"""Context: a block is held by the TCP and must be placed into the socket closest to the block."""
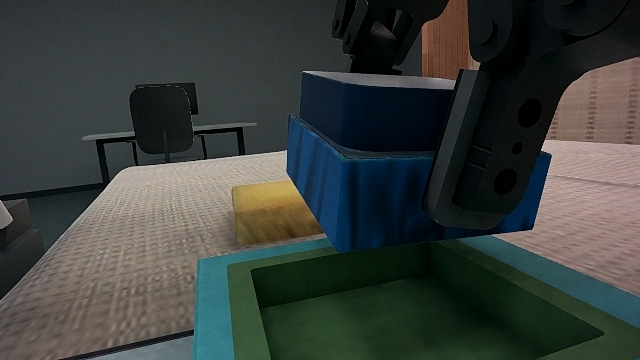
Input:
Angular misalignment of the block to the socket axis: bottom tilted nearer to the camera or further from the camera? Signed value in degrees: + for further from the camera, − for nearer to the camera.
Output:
6

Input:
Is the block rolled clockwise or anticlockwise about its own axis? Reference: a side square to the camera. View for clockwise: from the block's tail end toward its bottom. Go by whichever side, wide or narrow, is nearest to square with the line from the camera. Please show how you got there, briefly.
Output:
Across its bottom, its midline runs from (302, 203) to (469, 194)
Square to the camera, that would run from (303, 186) to (489, 211)
So it's rolled about 29° anticlockwise
=> Anticlockwise

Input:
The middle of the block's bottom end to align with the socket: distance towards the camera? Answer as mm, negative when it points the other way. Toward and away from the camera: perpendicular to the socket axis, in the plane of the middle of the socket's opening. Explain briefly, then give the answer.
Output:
Bottom at (392, 198), socket at (388, 297)
Gap along the axis ≈ 17.7 mm
Pushed straight in, it lands at (393, 246)
Its miss has a component of 50.0 px further from the camera
Scale that way ≈ 1.32 px/mm
Offset = 50.0 / 1.32 = 37.9 mm
=> 37.9

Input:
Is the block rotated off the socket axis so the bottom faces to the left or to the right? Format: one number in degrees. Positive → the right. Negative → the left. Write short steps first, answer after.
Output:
Bottom at (392, 198)
30 mm back along its center line: (403, 113)
If it were straight, that would be at (388, 112)
The difference has a component of 14.2 px to the right
At about 3.06 px/mm, that's 14.2 / 3.06 = 4.6 mm
Its tail end leans asin(4.6 / 30) = 9° that way, so its bottom points to the left
=> -9

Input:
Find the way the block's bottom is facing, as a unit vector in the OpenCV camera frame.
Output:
[-0.06, 0.95, 0.31]

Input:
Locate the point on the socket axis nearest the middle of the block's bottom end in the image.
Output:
(386, 234)
